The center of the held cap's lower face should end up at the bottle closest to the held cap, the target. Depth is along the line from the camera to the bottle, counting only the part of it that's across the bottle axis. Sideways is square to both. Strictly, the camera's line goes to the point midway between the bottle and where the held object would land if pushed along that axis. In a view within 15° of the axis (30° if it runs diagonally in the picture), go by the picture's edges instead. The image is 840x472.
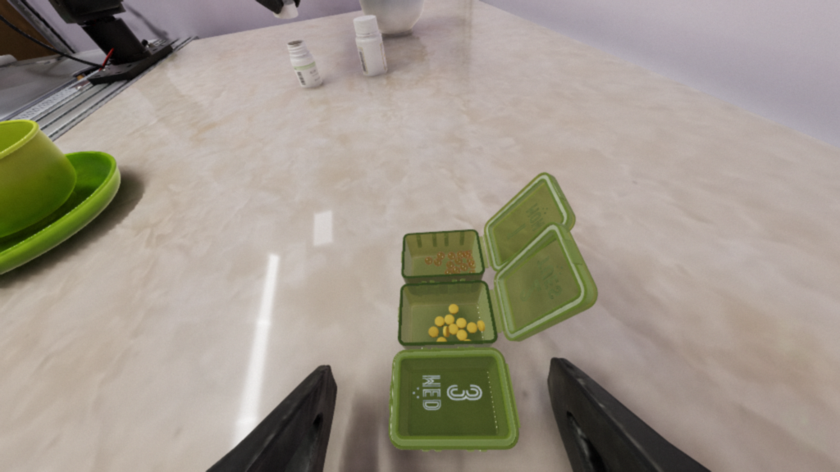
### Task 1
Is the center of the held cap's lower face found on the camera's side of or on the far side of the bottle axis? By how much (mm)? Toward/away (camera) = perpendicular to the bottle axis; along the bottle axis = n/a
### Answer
Hard to tell from this view: somewhere between 9.0 mm to the camera's side and 13.0 mm to the far side. I'd look again from closer, or from another side.

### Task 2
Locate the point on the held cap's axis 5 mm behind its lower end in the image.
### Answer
[284, 9]

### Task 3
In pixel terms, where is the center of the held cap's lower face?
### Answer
[286, 14]

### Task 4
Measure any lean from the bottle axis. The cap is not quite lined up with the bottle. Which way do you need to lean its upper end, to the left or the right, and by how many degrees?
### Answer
To the left, 6°

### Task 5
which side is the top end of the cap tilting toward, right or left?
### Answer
right

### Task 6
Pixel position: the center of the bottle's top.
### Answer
[295, 42]

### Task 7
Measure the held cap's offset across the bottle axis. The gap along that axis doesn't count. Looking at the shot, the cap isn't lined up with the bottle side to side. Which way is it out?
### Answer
Right

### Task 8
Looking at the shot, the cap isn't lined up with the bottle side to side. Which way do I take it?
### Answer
Left

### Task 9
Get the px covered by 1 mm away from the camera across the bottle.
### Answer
0.2

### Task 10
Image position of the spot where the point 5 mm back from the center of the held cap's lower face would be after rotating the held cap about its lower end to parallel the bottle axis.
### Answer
[284, 9]

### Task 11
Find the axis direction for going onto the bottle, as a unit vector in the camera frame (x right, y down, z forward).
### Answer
[0.10, 0.62, 0.78]

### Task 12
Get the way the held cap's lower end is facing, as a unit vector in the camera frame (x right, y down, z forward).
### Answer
[-0.06, 0.55, 0.83]

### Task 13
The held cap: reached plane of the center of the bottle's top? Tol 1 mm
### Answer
No

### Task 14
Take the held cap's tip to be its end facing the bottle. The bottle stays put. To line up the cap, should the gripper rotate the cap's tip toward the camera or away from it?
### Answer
Rotate the tip 8° toward the camera.

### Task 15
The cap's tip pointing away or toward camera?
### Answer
away

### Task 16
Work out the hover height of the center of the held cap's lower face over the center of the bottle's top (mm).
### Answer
26.0 mm

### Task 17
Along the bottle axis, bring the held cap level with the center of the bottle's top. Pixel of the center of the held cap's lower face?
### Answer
[297, 42]
